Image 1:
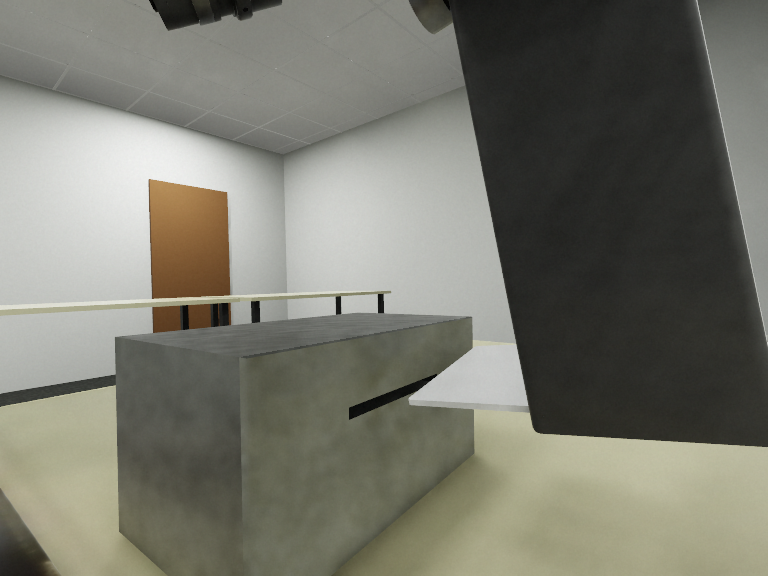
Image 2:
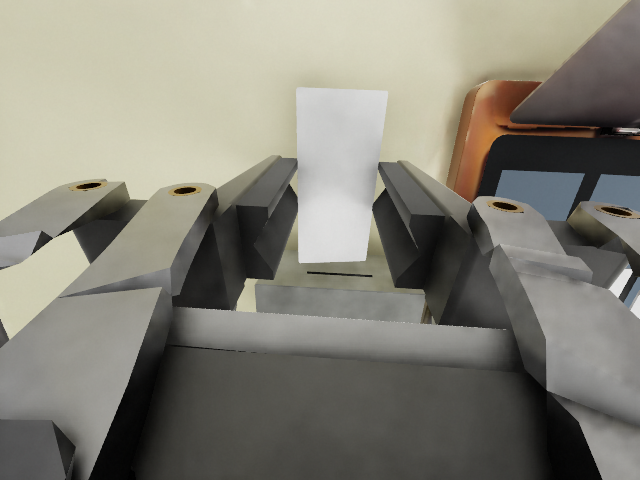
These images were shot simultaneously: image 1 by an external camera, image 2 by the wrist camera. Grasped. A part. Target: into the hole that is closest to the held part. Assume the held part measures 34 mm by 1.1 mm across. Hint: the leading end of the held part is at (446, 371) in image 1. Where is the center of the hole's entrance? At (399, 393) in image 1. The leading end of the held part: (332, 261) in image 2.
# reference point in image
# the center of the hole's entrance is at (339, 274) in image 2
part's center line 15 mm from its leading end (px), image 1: (512, 371)
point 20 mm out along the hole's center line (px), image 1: (481, 407)
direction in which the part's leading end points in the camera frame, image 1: [-0.79, 0.12, 0.60]
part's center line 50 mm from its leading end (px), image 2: (338, 158)
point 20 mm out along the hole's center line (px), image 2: (341, 239)
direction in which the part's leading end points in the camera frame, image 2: [-0.03, 0.88, 0.46]
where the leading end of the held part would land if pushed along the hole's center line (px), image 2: (331, 279)
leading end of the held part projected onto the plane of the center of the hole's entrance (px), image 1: (409, 366)
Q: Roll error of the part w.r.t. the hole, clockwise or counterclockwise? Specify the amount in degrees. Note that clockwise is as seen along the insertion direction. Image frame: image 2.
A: counterclockwise, 10 degrees
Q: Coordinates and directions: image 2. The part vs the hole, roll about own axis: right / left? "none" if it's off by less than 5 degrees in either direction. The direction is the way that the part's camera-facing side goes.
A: right
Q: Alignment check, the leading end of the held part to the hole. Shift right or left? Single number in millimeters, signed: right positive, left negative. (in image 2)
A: 4.0
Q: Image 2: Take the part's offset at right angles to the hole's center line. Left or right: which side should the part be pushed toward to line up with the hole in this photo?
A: right
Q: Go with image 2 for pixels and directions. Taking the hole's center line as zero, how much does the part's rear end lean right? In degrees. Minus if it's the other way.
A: 0
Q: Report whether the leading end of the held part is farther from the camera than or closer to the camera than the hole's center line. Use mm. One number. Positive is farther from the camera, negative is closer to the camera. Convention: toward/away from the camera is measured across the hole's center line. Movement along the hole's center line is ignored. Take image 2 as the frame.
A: -5.7
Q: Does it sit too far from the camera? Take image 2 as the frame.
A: No.
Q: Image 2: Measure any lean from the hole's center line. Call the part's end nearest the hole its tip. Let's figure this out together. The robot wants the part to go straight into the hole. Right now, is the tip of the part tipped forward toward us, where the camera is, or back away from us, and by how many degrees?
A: Back away from us, 7 degrees.
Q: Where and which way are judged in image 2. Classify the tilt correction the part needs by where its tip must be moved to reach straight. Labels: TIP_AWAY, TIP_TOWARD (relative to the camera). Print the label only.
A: TIP_TOWARD
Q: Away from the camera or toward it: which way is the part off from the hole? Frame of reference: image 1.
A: away
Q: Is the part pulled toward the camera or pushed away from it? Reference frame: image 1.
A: pushed
